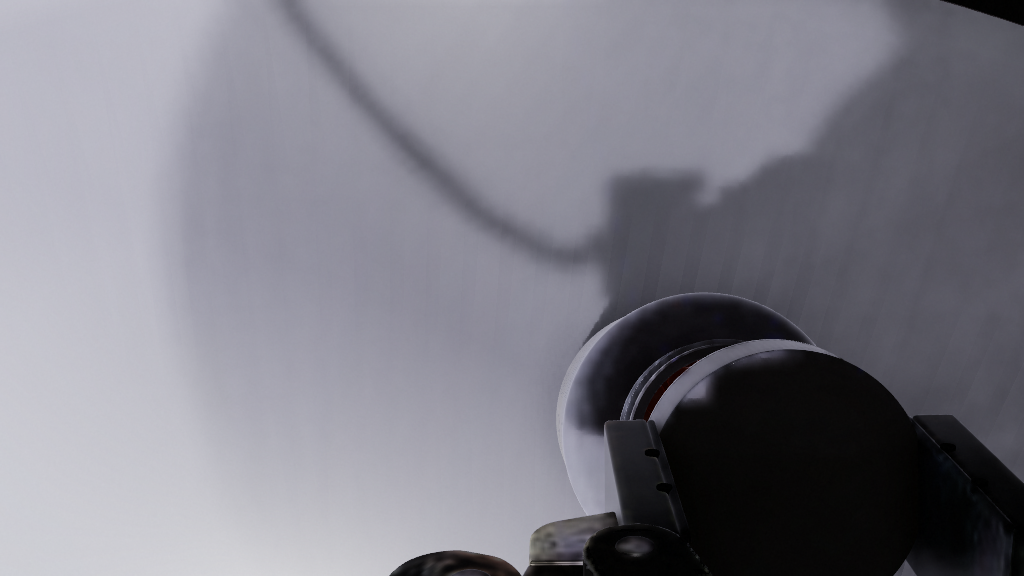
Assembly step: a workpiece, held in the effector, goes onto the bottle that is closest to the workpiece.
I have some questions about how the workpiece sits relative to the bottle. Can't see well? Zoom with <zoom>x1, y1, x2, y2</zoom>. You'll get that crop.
<zoom>550, 156, 970, 576</zoom>
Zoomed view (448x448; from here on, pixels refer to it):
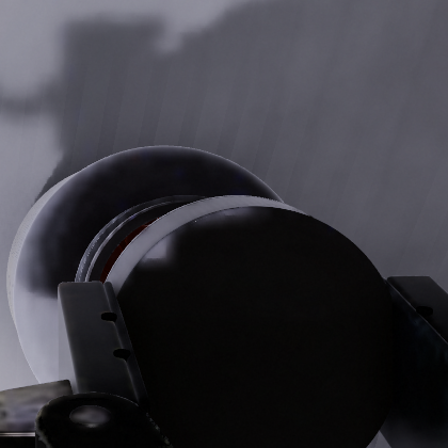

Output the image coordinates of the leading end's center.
(234, 336)

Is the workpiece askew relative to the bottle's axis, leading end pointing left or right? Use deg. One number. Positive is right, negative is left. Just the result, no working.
-1

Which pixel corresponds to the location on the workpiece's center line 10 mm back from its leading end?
(252, 353)

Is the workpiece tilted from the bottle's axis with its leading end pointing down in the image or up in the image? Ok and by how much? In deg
7 degrees up

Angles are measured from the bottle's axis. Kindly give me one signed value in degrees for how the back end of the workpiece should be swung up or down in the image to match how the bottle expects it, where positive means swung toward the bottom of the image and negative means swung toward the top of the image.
-7°

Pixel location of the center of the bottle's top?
(191, 308)

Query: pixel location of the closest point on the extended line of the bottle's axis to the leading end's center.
(223, 321)

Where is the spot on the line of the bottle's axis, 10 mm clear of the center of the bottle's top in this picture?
(203, 312)

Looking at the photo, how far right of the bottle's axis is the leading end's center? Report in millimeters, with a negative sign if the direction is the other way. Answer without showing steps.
1

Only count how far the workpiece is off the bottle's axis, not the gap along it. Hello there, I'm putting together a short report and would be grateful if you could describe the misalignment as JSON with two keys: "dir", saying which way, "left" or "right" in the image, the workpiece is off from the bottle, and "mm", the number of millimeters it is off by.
{"dir": "right", "mm": 1}

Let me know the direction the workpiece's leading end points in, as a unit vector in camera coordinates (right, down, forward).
[0.00, -0.06, 1.00]

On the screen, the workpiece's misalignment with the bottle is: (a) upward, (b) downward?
(b) downward

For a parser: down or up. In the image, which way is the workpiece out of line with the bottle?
down

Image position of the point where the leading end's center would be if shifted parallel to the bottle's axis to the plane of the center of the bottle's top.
(200, 321)
